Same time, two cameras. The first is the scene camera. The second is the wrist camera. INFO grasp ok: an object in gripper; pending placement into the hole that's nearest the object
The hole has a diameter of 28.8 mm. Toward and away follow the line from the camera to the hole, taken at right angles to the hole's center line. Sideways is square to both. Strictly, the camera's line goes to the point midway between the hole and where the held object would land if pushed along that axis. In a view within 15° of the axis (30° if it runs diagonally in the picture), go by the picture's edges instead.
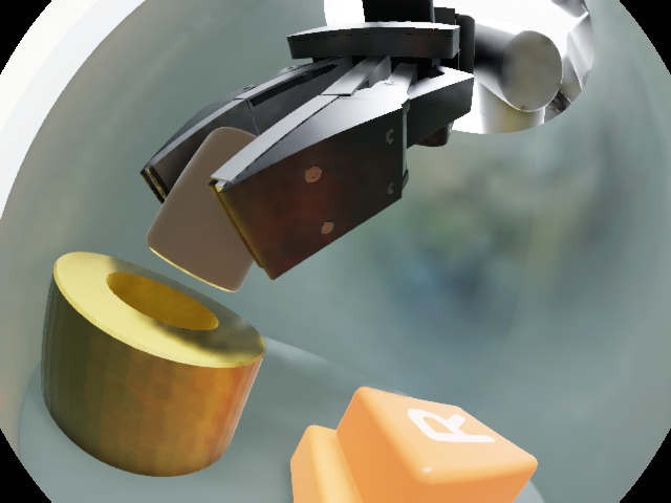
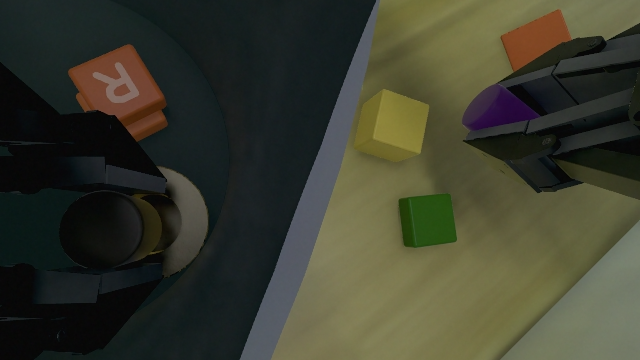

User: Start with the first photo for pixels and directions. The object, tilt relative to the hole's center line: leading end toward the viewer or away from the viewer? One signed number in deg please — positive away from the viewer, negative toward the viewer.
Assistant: -3
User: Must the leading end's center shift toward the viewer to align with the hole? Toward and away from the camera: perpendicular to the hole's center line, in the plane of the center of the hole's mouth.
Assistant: Yes
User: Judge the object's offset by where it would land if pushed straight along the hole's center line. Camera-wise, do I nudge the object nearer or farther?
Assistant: nearer
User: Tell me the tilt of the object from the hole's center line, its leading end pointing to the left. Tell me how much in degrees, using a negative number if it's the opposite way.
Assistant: 4
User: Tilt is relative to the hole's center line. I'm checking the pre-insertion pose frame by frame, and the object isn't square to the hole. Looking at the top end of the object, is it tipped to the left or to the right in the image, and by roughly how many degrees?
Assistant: To the right, about 4°
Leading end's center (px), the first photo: (190, 269)
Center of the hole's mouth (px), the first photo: (162, 299)
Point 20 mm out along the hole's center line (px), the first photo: (195, 218)
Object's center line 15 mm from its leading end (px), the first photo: (217, 216)
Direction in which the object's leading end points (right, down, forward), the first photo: [-0.42, 0.88, -0.22]
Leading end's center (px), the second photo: (128, 229)
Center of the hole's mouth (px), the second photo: (148, 222)
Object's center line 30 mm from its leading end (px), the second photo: (104, 229)
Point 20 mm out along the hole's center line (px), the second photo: (141, 222)
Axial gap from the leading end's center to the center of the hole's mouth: 8.2 mm
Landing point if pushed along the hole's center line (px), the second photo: (131, 229)
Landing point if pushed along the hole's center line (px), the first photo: (178, 298)
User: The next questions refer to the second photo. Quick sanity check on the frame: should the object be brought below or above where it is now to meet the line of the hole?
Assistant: Above
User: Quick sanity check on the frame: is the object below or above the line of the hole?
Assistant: Below
